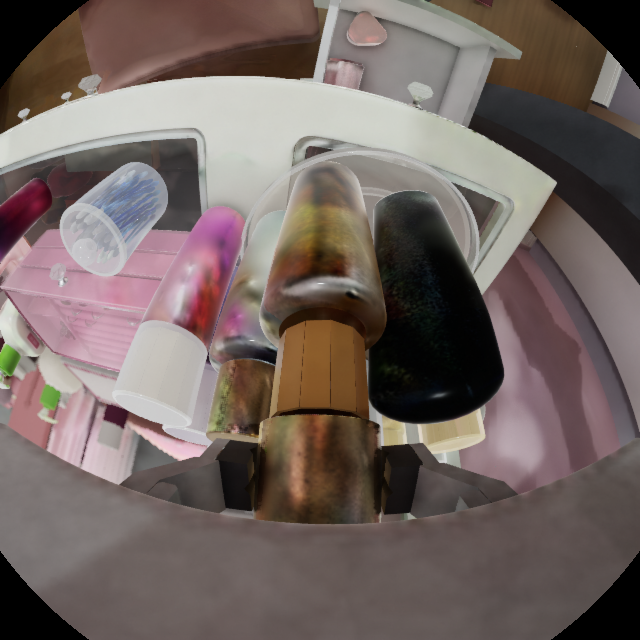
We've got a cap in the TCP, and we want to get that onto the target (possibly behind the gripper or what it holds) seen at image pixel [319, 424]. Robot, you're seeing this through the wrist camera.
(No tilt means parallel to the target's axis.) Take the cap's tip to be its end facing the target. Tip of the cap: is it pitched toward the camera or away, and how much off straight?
Toward, 5°
